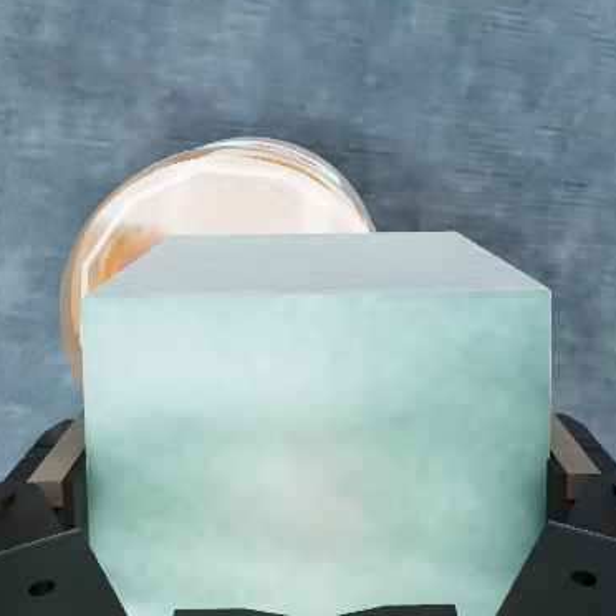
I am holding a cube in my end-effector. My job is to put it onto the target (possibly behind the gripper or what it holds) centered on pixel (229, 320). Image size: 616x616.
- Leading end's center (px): (314, 376)
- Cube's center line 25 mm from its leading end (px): (314, 412)
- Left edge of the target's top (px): (57, 289)
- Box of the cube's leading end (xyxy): [166, 230, 458, 519]
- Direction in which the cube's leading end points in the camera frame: [-0.03, -0.09, 1.00]
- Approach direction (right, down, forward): [-0.02, -0.17, 0.99]
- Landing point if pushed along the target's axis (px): (314, 371)
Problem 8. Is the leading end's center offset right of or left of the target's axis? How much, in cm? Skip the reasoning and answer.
2.3 cm right
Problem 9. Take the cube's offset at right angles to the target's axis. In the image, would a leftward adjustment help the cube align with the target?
Yes
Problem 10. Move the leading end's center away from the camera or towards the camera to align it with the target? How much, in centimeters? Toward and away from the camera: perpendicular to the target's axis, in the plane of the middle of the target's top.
0.9 cm towards
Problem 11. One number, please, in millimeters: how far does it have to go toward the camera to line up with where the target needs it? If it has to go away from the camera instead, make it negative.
+9 mm
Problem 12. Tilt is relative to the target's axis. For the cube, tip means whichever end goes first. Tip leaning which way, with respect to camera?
Away from the camera.
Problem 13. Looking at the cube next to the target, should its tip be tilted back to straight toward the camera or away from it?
Its tip should be tilted back toward the camera.
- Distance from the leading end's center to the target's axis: 2.5 cm
